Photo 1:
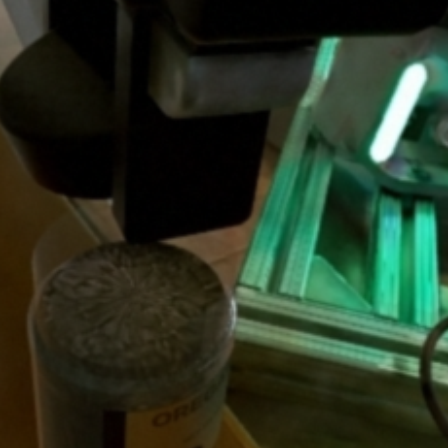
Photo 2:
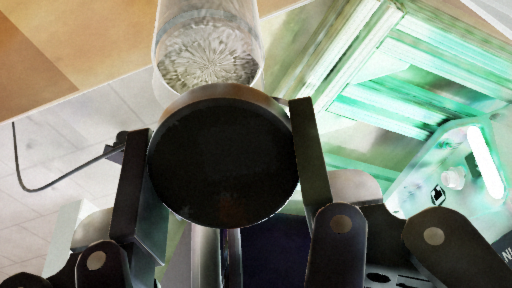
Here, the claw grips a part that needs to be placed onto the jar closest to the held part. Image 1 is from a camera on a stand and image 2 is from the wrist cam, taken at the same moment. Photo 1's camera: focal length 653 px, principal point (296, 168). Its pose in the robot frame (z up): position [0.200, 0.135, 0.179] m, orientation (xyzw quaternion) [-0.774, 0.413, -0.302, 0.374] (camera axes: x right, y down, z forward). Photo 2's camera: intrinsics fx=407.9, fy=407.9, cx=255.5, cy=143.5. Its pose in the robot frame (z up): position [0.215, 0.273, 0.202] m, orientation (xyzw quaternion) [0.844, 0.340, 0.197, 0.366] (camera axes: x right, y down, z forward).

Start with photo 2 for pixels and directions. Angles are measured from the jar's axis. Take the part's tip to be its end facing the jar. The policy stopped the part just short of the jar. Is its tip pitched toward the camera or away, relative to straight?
Its tip is pitched away from the camera.

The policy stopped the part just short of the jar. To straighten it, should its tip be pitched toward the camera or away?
Its tip should be pitched toward the camera.

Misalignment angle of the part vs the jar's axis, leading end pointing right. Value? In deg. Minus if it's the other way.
4

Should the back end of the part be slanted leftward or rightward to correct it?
It should be slanted rightward.

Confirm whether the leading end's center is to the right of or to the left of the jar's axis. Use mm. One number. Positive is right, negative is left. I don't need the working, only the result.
4.9

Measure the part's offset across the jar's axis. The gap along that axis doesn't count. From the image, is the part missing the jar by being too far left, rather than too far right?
No
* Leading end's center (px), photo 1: (142, 114)
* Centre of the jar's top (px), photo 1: (137, 296)
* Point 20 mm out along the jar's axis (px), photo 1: (139, 223)
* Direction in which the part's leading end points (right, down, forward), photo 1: [0.15, 0.74, 0.66]
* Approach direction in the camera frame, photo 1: [-0.16, 0.83, 0.54]
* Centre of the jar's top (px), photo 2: (209, 66)
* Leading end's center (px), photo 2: (226, 149)
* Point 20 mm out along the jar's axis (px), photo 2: (209, 102)
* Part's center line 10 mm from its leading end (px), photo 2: (224, 166)
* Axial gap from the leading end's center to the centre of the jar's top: 41.7 mm
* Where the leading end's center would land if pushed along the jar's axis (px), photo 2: (222, 66)
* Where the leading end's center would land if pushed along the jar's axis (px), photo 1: (136, 280)

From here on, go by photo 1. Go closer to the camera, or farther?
Closer.
